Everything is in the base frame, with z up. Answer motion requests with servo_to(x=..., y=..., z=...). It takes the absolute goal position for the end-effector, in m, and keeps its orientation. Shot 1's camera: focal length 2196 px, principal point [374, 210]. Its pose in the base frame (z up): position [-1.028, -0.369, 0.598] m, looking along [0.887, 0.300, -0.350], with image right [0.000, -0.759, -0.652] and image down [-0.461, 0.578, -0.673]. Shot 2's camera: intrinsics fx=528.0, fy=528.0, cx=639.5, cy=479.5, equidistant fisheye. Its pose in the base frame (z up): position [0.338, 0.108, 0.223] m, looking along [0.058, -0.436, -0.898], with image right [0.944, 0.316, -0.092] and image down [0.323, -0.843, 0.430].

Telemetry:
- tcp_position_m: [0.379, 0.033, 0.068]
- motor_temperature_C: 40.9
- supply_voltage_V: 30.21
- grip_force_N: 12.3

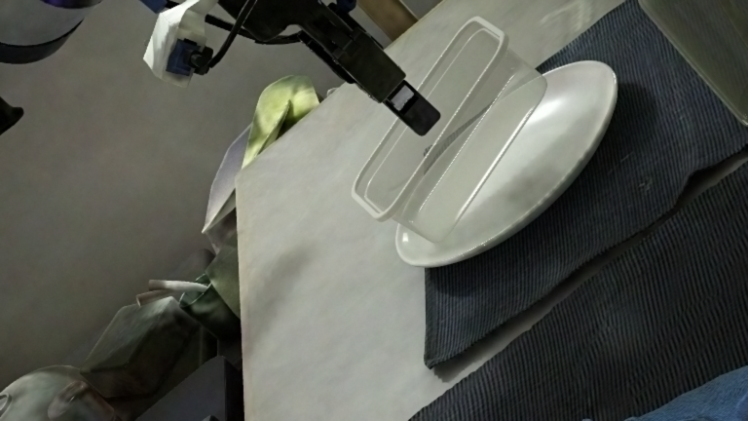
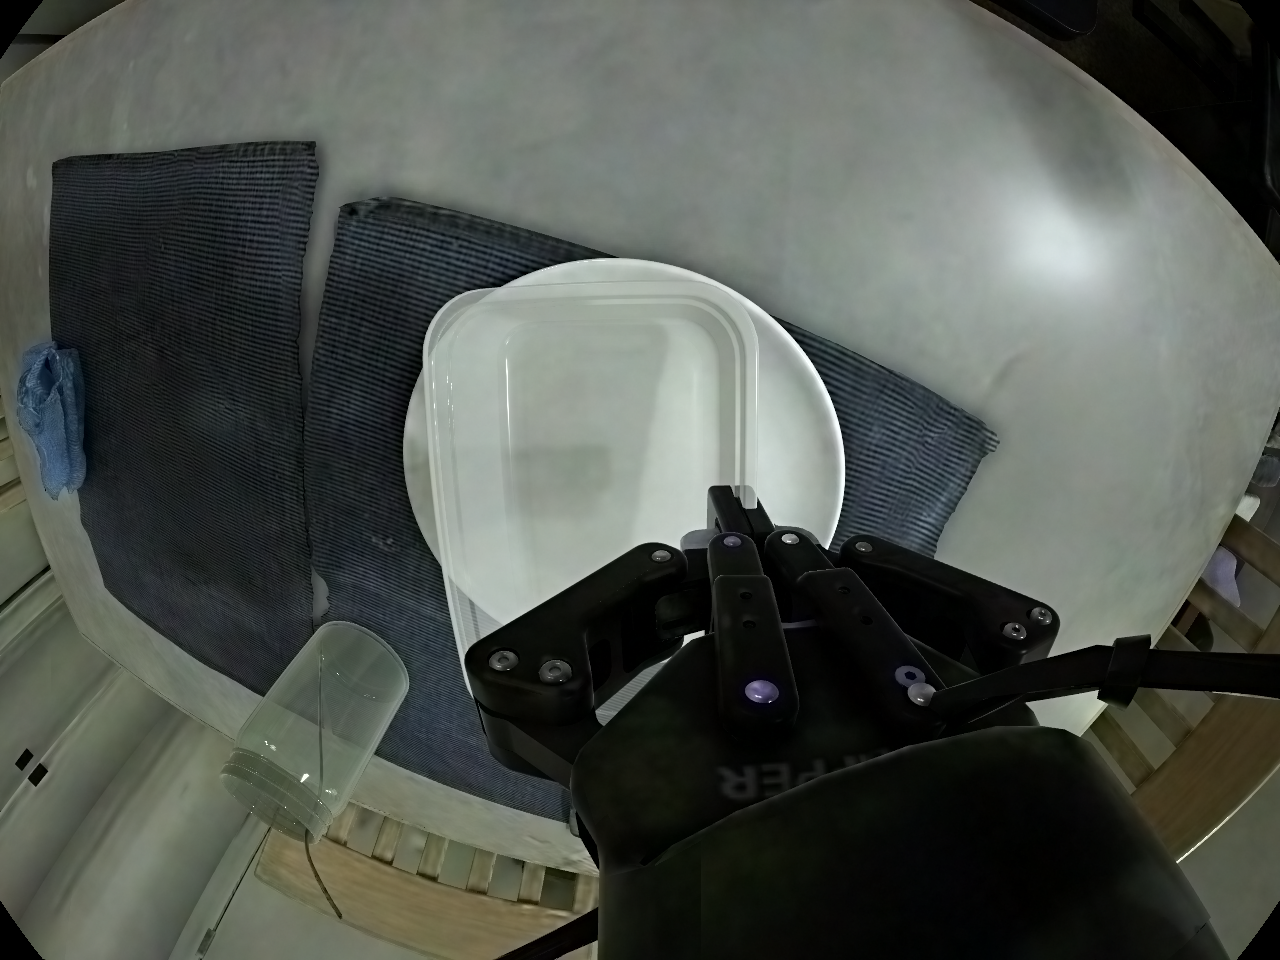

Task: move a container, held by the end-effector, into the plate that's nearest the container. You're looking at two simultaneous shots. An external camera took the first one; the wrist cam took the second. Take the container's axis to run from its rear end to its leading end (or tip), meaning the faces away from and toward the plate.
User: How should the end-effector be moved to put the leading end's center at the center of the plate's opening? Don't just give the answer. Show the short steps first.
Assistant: Now at [0.379, 0.033, 0.068]
Move by [0.001, -0.008, -0.015]
x: 0.379 + 0.001 = 0.380
y: 0.033 - 0.008 = 0.025
z: 0.068 - 0.015 = 0.053
=> servo_to(x=0.380, y=0.025, z=0.053)
